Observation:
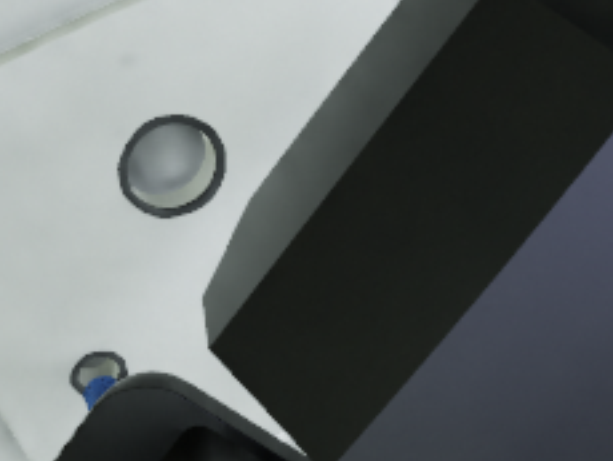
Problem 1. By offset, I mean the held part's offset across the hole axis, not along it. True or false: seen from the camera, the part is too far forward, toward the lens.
True
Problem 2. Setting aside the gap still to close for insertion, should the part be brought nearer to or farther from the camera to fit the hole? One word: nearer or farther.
farther
